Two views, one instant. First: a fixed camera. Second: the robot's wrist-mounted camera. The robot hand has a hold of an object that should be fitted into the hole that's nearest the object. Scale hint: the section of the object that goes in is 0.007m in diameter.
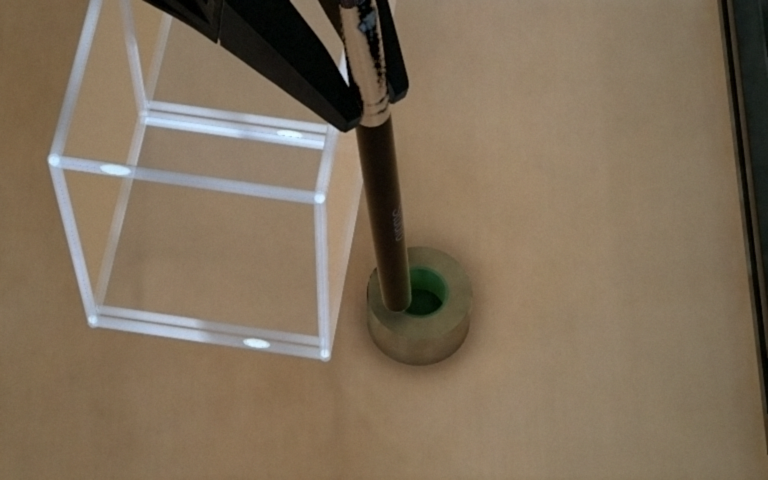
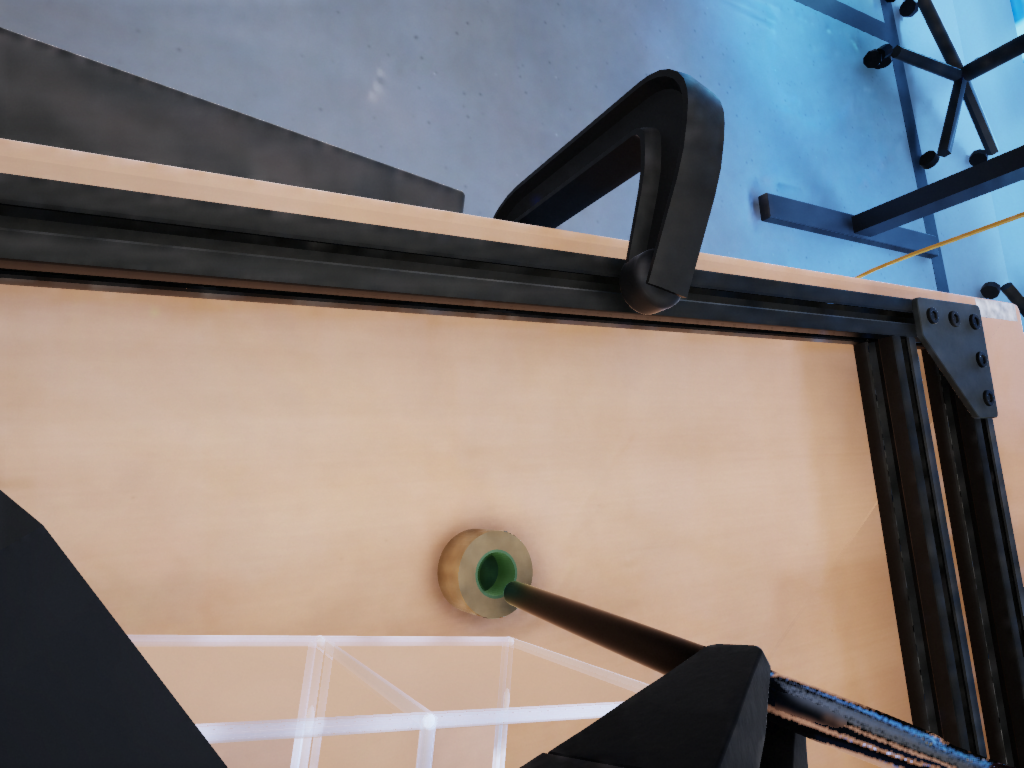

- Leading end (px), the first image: [397, 302]
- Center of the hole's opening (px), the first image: [419, 292]
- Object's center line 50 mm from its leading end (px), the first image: [382, 194]
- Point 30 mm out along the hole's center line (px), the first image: [422, 232]
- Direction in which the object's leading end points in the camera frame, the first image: [0.07, 0.49, 0.87]
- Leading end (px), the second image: [511, 591]
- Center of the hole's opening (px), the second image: [496, 573]
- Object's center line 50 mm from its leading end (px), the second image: [617, 635]
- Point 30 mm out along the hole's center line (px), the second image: [552, 583]
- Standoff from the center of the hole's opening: 1.7 mm
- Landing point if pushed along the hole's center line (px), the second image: [508, 591]
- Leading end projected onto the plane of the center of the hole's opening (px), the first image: [397, 305]
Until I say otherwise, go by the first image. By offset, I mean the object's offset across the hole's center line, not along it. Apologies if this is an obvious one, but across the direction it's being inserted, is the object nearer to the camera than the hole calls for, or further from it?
nearer
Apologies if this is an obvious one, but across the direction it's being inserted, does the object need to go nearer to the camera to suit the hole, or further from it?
further
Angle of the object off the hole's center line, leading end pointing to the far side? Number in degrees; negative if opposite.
-1
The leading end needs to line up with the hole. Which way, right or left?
Right
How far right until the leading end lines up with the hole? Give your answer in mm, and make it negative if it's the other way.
5.1
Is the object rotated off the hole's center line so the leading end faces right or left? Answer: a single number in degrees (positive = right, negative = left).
5
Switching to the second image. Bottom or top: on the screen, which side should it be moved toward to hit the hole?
top
